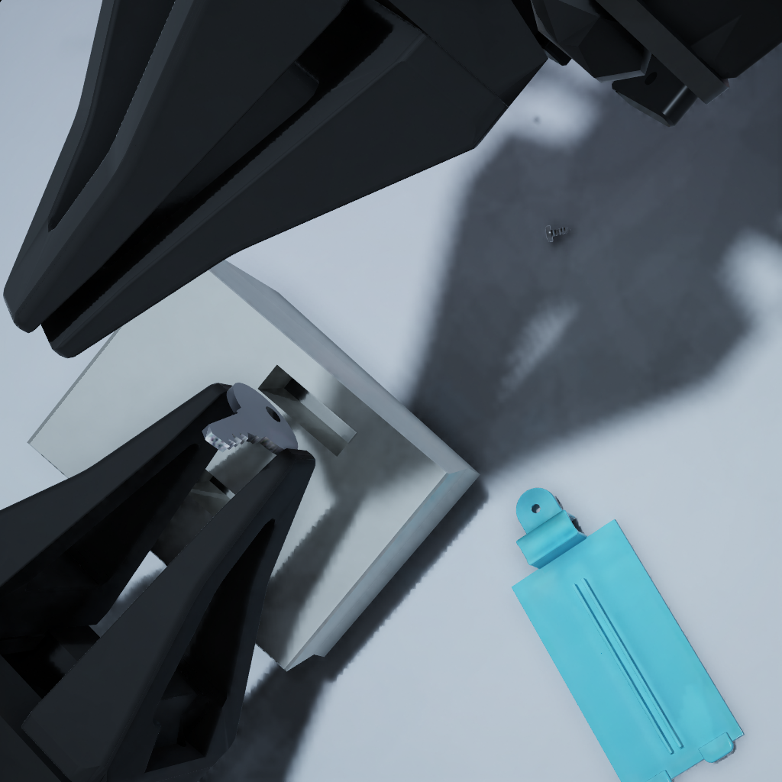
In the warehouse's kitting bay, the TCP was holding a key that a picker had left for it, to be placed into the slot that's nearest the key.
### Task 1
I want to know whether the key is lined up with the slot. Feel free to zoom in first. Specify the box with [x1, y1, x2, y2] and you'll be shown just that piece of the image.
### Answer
[140, 300, 410, 570]
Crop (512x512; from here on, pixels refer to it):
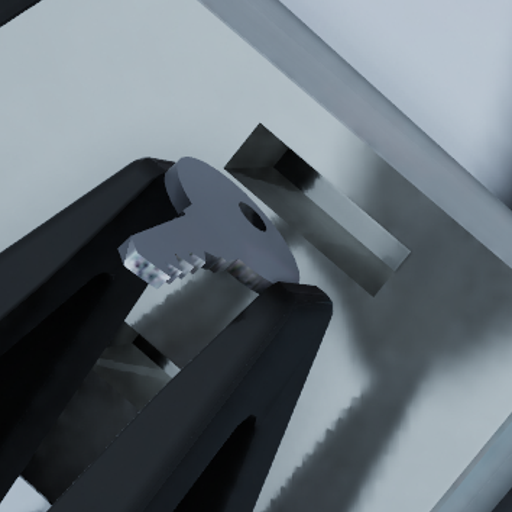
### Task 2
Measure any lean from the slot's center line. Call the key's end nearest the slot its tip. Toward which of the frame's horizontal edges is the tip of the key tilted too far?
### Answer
Toward the top edge
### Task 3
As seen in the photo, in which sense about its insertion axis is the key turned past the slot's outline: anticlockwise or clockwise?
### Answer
clockwise
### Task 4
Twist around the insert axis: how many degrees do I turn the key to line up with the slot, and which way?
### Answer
9°, counterclockwise
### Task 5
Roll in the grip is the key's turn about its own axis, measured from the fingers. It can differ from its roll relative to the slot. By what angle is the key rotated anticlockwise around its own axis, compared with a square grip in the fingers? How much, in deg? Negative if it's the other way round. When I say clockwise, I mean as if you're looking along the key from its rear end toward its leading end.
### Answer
-9
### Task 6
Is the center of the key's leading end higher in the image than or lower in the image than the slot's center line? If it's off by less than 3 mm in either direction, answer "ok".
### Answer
ok
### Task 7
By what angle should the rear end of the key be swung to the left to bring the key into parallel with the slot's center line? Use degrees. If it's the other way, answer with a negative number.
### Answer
-3
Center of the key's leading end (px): (257, 218)
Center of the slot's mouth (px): (316, 209)
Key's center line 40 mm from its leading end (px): (140, 259)
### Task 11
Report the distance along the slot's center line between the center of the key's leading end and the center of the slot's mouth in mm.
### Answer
Can't tell exactly from nearly end-on: probably 0 to 45 mm. A look from the side would help.
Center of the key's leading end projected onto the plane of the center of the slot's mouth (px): (318, 214)
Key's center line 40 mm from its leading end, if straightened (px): (162, 226)
